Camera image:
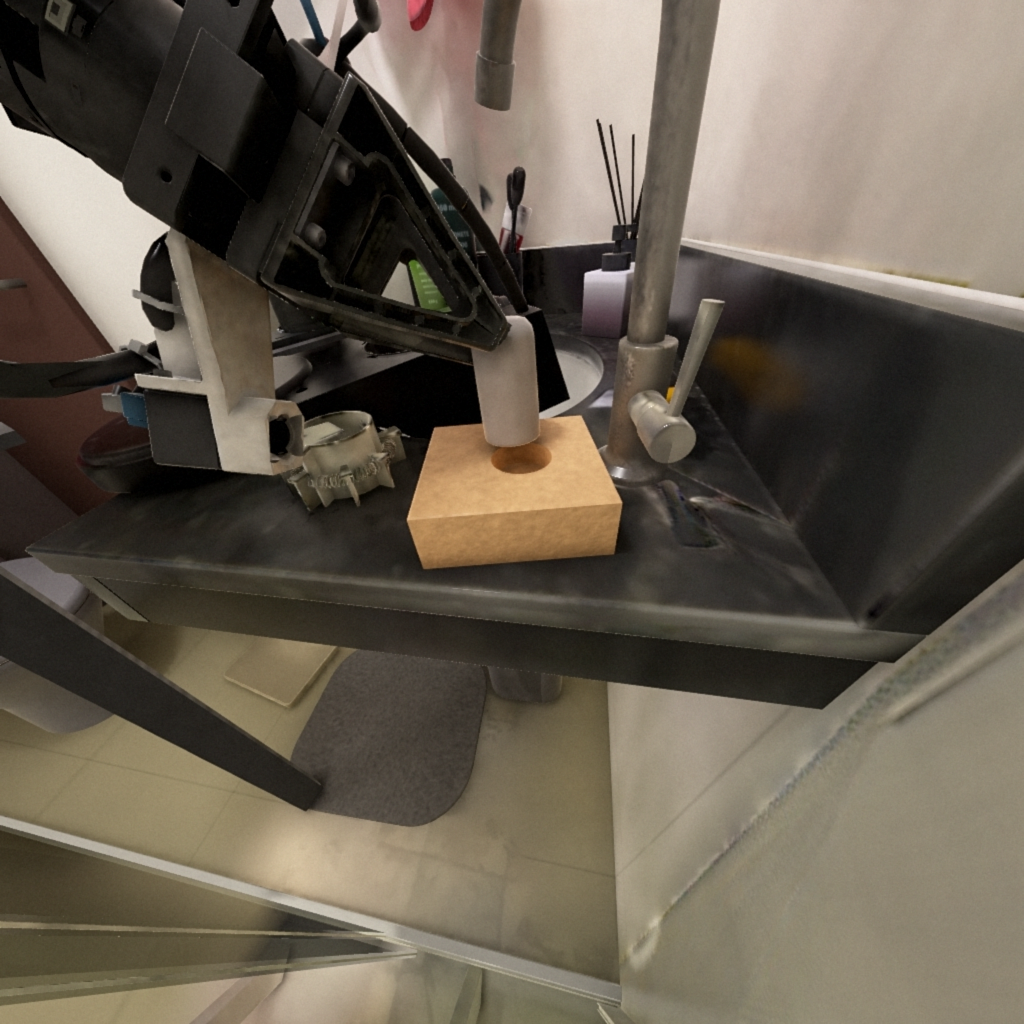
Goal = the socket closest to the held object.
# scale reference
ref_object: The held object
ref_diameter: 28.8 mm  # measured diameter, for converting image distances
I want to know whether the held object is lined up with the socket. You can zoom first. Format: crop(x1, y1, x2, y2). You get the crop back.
crop(430, 300, 640, 510)
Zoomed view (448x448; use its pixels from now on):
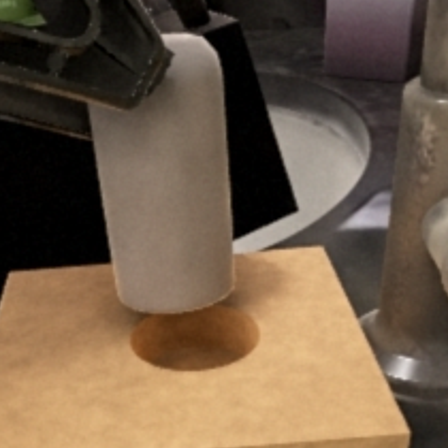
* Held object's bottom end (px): (176, 292)
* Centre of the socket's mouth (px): (194, 335)
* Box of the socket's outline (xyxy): [129, 304, 260, 371]
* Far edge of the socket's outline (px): (192, 304)
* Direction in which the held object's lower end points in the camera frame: [0.11, 0.83, 0.55]
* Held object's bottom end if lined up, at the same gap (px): (194, 325)
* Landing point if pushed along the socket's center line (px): (177, 302)
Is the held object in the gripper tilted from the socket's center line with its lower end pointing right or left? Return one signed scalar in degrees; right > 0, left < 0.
2
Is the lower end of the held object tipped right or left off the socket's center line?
Right
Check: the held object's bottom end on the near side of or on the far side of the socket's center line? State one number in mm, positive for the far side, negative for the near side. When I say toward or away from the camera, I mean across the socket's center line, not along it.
16.7
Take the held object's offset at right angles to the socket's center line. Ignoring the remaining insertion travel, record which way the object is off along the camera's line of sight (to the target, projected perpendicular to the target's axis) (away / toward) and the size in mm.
Away, 16.7 mm
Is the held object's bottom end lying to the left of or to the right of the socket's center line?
Left
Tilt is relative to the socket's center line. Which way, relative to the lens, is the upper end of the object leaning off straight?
Away from the lens
